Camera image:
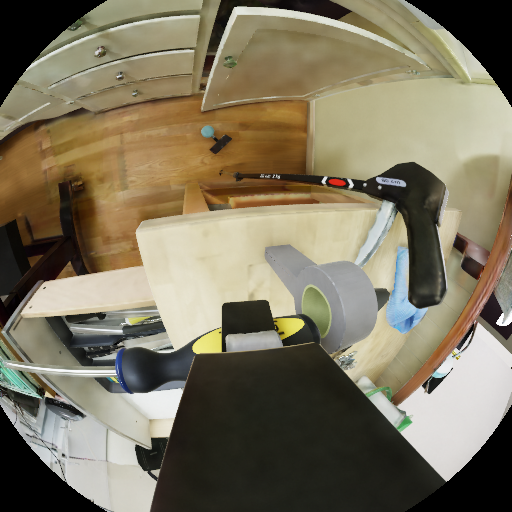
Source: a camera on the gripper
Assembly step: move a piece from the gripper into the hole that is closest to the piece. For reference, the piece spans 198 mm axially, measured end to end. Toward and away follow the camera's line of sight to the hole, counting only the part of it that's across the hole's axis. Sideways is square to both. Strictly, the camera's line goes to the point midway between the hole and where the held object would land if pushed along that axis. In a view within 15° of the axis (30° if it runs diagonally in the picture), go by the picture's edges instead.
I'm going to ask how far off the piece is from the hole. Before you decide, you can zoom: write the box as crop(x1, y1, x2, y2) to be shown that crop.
crop(110, 160, 400, 450)
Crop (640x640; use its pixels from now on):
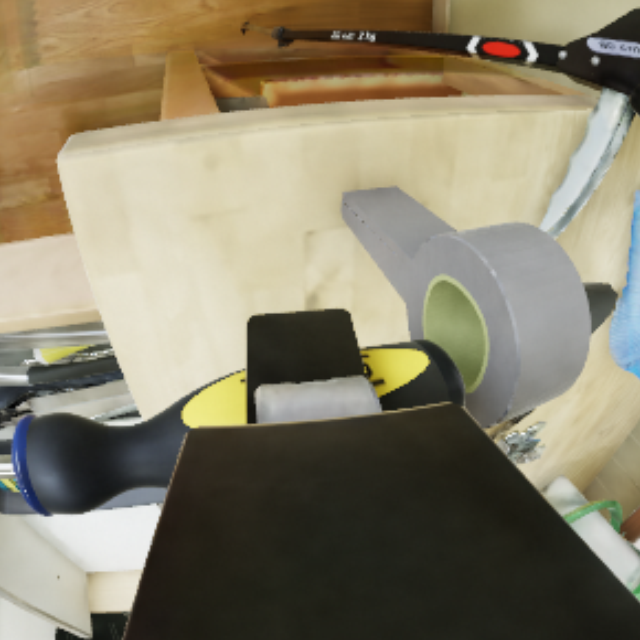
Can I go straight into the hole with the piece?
Not yet. Move the piece 11 mm up in the image and 7 mm away from the camera. Then guide it straight in.
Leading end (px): (448, 382)
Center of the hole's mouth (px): (452, 334)
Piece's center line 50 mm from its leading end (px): (238, 439)
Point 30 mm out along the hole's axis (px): (346, 362)
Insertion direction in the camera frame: [0.95, -0.12, 0.29]
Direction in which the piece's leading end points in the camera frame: [0.94, -0.13, 0.30]
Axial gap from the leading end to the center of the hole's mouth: 9 mm
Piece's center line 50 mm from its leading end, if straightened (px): (237, 435)
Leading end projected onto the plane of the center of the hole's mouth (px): (478, 372)
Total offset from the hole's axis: 13 mm
